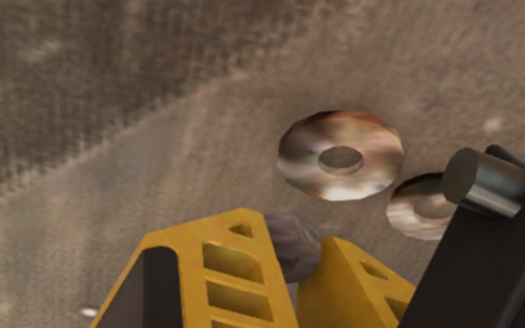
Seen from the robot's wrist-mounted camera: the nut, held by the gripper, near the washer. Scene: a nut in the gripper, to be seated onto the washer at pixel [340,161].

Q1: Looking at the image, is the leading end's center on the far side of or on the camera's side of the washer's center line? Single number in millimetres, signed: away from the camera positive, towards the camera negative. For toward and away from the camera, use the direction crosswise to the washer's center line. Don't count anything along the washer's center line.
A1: -0.4
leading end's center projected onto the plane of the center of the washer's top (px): [281, 160]
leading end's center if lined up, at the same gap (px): [343, 237]

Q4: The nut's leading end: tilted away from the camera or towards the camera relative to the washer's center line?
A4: away

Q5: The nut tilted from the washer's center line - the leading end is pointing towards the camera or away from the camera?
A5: away
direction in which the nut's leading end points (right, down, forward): [-0.05, -0.68, 0.74]

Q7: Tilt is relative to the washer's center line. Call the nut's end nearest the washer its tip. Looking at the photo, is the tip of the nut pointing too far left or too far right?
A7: It's pointing too far left.

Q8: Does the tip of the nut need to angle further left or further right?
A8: Further right
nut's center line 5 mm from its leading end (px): [279, 255]
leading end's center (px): [279, 236]
